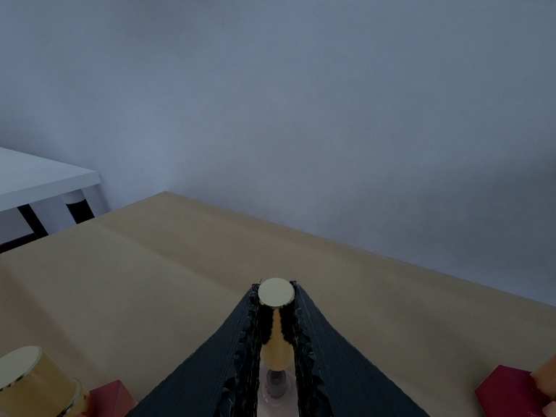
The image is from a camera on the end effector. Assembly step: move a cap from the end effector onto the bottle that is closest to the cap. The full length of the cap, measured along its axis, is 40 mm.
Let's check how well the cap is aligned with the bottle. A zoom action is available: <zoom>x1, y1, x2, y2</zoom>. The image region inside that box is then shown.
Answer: <zoom>220, 277, 360, 417</zoom>
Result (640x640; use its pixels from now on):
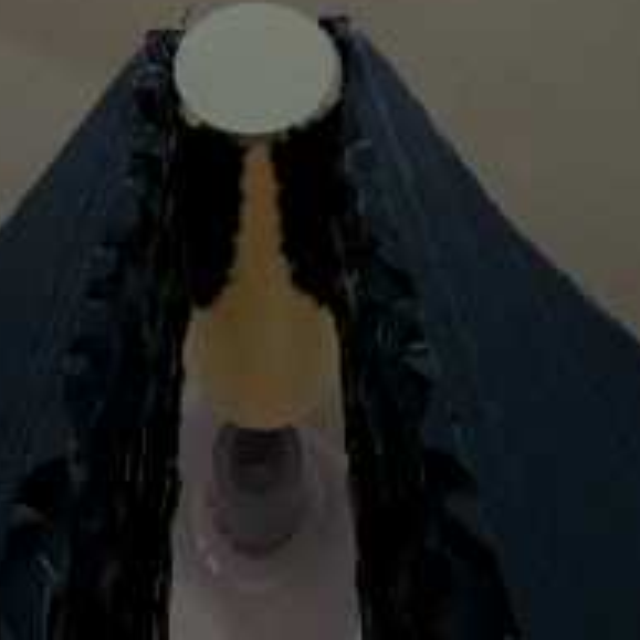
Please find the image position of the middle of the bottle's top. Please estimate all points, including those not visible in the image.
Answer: (257, 458)
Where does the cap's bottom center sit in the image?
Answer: (264, 336)
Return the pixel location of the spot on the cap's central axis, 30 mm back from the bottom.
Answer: (257, 140)
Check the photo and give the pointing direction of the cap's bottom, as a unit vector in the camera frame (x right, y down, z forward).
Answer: [0.02, 0.89, 0.46]
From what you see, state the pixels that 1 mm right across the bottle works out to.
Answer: 9.3
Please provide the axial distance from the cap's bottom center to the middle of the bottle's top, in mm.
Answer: 18.2 mm
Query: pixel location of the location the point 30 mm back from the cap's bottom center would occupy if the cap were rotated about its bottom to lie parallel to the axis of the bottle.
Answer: (262, 143)
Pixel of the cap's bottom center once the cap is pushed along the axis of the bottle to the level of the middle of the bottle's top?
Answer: (265, 428)
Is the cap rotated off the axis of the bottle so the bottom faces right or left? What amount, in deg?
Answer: right, 1°
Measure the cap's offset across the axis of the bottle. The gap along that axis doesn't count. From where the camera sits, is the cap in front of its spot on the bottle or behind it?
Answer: behind
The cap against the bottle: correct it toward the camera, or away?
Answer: toward the camera
